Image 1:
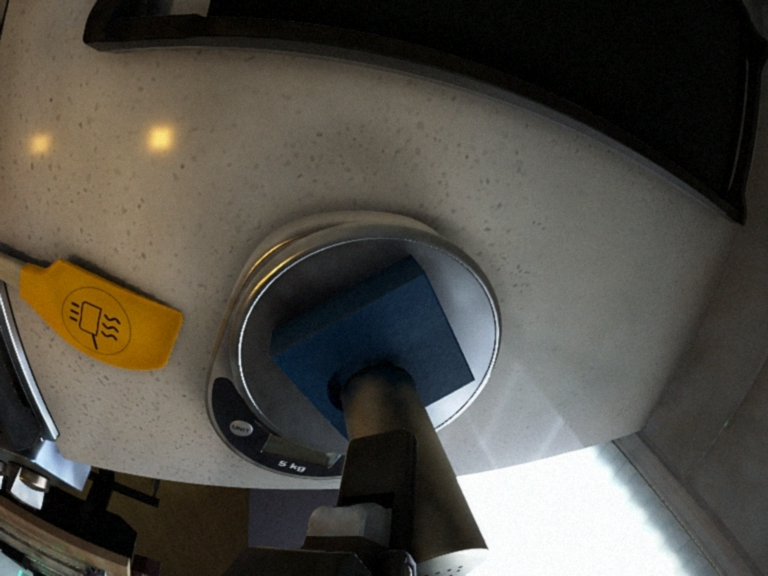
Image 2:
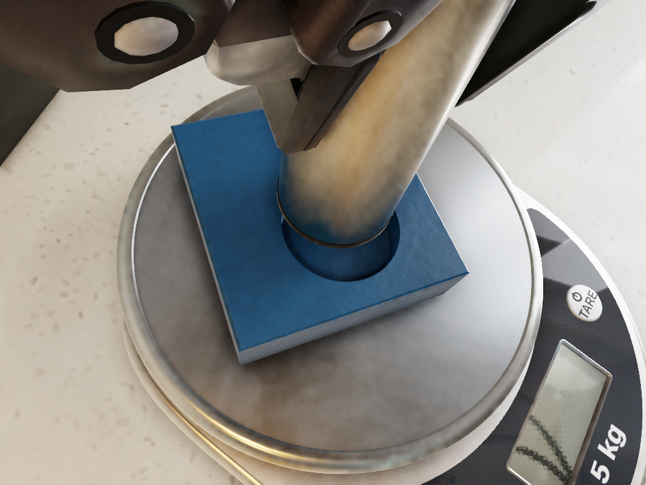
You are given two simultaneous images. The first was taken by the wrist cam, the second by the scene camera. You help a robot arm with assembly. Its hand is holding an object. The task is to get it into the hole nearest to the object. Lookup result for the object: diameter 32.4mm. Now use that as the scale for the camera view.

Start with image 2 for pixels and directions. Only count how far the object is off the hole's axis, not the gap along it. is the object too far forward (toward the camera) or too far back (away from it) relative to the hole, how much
too far back, 3.3 mm
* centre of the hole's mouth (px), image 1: (365, 388)
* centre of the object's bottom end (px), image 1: (378, 393)
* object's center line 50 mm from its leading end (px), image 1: (408, 489)
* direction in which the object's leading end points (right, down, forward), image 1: [-0.21, -0.41, 0.89]
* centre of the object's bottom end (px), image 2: (335, 194)
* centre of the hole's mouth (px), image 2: (341, 224)
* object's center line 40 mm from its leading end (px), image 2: (370, 87)
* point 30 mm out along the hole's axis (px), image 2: (366, 164)
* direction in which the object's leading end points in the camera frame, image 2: [-0.14, 0.42, 0.89]
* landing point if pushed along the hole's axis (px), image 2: (330, 210)
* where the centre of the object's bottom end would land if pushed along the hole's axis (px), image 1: (374, 381)
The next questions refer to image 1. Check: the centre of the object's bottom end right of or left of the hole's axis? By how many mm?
right, 4.8 mm
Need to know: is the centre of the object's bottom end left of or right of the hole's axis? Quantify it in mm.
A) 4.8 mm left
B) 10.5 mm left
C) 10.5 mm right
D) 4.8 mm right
D
